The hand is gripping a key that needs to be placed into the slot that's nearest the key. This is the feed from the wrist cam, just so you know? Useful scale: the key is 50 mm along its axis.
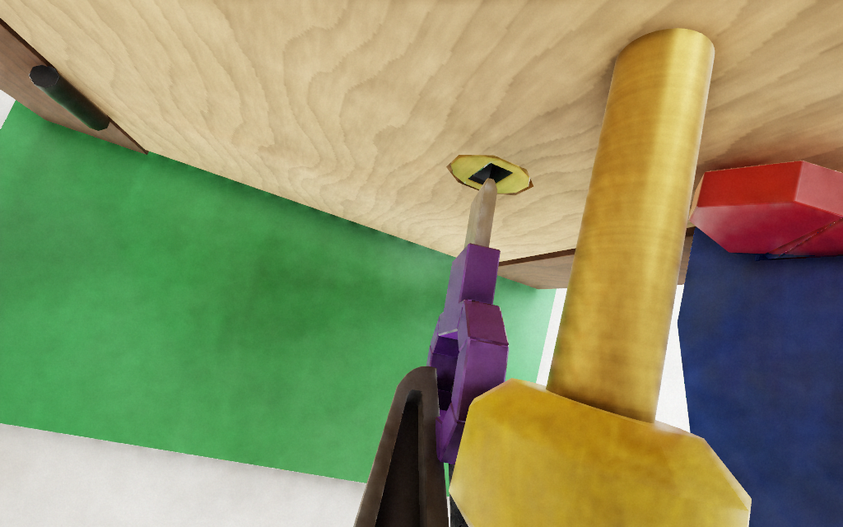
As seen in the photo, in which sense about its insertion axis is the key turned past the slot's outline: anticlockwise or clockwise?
anticlockwise
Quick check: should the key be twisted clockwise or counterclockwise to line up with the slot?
clockwise
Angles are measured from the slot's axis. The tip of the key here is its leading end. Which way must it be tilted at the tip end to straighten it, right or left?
right
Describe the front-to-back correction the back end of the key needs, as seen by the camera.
Leaning away from the camera
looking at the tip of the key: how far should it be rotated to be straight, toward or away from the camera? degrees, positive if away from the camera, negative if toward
-5.5°
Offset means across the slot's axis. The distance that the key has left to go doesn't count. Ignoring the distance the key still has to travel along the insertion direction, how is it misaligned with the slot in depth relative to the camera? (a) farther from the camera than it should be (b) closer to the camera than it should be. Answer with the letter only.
b
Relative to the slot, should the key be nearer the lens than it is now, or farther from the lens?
Farther
